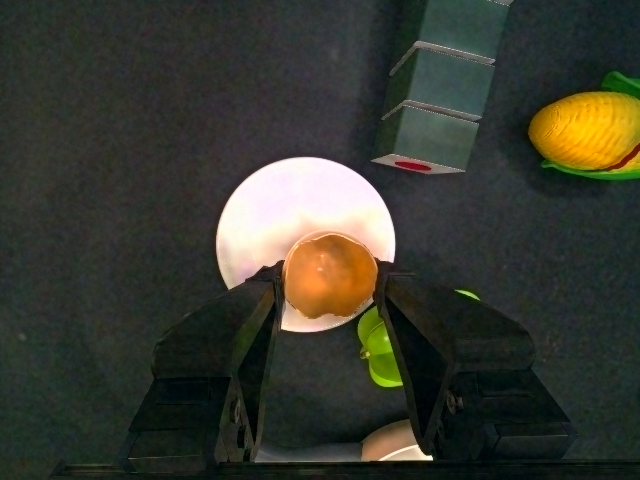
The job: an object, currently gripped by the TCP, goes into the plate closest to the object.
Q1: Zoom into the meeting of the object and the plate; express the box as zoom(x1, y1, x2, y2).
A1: zoom(140, 110, 510, 480)
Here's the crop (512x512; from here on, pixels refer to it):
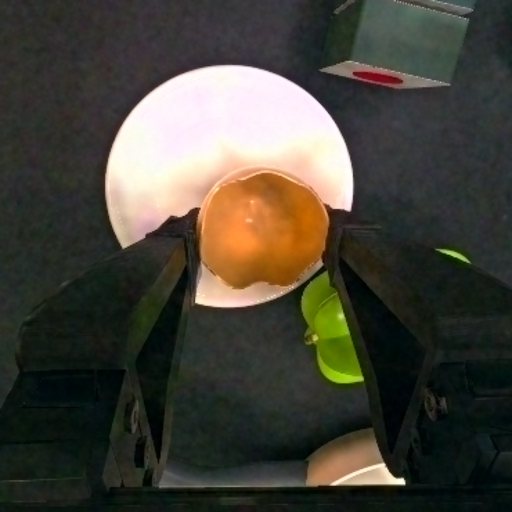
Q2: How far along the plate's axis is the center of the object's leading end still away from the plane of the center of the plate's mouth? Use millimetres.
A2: Unclear from nearly end-on: roughly 0 to 17 mm. A side view would help.
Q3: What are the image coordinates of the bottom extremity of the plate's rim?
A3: (231, 296)
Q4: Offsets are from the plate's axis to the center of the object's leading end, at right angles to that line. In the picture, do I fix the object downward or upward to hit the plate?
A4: Fix it upward in the picture.
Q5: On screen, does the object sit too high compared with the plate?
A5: No
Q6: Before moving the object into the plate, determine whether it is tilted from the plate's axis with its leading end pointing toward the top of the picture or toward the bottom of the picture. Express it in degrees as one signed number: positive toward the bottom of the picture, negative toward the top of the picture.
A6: -10.8
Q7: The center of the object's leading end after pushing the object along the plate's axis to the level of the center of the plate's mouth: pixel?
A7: (248, 195)
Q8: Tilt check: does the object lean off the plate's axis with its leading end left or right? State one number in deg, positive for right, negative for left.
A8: -4.3
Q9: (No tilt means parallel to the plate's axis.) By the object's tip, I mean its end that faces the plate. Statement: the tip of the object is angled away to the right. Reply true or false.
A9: false
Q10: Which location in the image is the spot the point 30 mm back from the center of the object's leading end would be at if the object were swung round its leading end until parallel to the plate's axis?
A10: (257, 221)
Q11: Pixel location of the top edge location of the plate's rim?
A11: (229, 78)
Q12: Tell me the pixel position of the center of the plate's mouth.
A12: (230, 193)
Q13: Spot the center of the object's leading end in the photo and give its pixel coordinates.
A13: (249, 198)
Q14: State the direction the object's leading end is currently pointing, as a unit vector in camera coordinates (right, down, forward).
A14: [-0.16, -0.37, 0.92]
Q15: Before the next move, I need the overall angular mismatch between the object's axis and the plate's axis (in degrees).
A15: 11.7 degrees
